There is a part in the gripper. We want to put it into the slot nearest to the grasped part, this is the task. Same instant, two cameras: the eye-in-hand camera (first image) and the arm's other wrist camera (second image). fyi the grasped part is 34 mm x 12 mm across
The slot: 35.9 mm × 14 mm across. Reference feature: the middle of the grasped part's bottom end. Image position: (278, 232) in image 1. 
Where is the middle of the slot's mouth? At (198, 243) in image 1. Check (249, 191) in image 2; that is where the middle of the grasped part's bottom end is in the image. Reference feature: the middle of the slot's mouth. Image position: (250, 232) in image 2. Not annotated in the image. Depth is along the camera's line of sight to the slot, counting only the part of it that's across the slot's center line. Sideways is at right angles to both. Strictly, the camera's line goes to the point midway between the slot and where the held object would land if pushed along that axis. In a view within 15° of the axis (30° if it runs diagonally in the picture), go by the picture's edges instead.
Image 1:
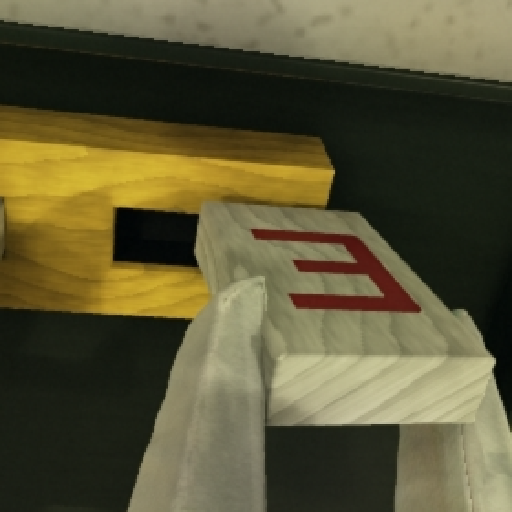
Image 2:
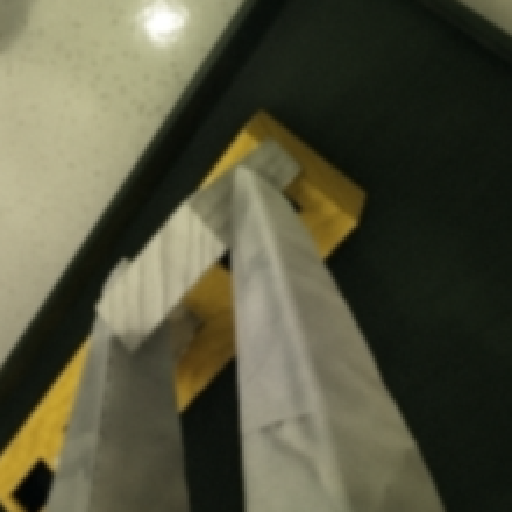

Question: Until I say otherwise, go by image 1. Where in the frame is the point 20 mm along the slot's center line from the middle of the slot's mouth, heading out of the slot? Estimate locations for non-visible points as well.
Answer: (202, 297)
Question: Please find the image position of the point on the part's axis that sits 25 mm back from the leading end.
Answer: (315, 290)
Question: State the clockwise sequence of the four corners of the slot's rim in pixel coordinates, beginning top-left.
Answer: (114, 207), (287, 221), (276, 277), (110, 266)
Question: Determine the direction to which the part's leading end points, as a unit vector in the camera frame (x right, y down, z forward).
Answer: [-0.25, -0.43, 0.87]
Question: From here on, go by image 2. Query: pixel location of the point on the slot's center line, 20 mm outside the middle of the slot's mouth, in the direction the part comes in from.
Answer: (227, 272)
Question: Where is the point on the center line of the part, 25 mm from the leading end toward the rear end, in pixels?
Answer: (216, 223)
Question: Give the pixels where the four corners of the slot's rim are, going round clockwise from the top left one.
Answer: (263, 176), (303, 210), (238, 284), (203, 252)
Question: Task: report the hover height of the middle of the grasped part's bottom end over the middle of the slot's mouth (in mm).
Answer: 6 mm
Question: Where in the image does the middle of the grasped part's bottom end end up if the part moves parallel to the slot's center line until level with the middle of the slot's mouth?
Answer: (256, 181)
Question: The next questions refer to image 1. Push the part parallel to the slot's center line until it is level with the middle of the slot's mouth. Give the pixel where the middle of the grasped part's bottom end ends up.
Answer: (274, 217)
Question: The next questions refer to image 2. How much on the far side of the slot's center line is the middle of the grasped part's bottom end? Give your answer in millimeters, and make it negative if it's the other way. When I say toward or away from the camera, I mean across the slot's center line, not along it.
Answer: -16
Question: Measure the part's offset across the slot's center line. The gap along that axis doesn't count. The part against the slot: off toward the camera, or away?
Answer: toward the camera
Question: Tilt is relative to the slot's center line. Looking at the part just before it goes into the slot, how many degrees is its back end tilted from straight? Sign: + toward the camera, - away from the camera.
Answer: +8°
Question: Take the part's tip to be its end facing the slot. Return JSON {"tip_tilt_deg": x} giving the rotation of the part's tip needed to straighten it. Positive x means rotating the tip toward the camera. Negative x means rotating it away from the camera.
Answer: {"tip_tilt_deg": 8}
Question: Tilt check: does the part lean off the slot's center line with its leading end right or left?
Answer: right
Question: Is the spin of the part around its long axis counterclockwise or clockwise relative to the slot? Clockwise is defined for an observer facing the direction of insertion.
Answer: clockwise
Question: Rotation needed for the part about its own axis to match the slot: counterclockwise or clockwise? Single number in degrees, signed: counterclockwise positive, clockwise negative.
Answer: 3
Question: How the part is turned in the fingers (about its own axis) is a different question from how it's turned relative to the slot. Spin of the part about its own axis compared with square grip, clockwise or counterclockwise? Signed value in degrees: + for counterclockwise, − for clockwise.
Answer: 12
